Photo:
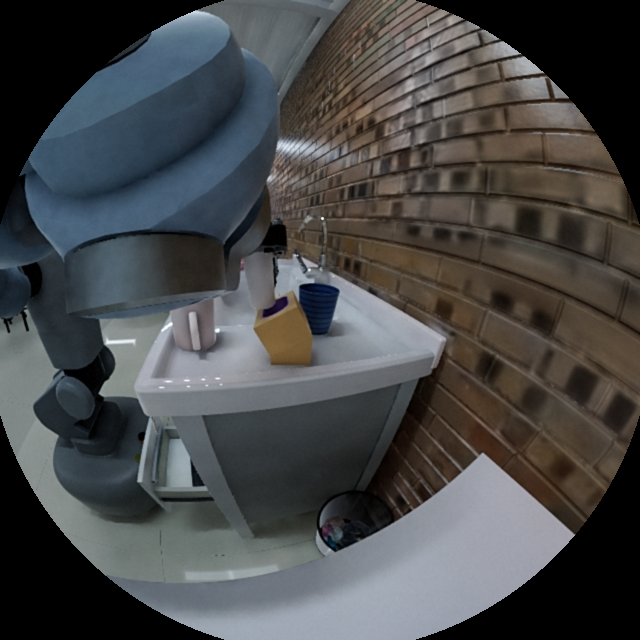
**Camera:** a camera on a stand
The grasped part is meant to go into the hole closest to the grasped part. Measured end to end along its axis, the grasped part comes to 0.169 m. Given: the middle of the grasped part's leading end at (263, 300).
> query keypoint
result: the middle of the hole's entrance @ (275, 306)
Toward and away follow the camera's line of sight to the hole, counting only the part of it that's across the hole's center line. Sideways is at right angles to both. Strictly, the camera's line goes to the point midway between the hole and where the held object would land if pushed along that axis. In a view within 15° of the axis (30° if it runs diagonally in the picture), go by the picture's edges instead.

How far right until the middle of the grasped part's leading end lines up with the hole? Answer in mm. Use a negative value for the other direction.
12.8

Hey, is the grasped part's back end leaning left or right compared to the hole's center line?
Right

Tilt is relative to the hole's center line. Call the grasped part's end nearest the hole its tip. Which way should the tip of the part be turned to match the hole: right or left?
Right

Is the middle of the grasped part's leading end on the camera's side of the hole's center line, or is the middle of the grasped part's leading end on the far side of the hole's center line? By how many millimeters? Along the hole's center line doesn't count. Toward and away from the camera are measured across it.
Unclear from this view: somewhere between 1.0 mm to the far side and 28.0 mm to the far side. A closer look or another angle would help.

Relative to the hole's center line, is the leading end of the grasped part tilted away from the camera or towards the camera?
Away
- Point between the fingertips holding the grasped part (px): (259, 253)
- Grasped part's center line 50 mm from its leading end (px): (259, 272)
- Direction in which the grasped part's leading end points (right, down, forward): [0.01, 0.85, 0.53]
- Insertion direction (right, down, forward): [0.41, 0.83, 0.39]
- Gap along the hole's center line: 15.8 mm
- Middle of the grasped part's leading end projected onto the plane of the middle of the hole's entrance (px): (267, 308)
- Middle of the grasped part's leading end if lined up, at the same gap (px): (270, 297)
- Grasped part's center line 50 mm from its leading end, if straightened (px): (249, 274)
